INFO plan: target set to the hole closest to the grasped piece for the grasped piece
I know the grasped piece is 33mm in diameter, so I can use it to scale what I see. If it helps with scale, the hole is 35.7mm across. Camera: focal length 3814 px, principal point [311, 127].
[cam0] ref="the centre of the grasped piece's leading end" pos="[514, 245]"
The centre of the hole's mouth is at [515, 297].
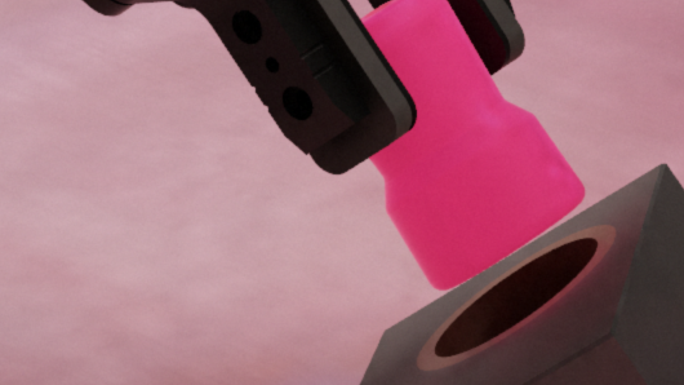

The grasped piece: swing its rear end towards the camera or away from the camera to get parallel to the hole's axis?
Towards
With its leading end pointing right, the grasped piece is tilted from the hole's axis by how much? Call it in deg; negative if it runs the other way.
-2
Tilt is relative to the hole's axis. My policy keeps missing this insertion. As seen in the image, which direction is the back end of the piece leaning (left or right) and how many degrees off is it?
Right, 2 degrees
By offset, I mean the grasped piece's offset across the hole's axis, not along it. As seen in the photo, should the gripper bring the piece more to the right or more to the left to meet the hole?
It should bring it more to the left.
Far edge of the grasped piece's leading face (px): [510, 241]
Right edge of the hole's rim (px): [596, 240]
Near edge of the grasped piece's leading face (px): [518, 249]
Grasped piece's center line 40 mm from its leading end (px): [392, 60]
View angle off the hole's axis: 77°
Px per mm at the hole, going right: 5.5
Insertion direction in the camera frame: [0.57, 0.80, 0.16]
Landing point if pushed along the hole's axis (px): [539, 281]
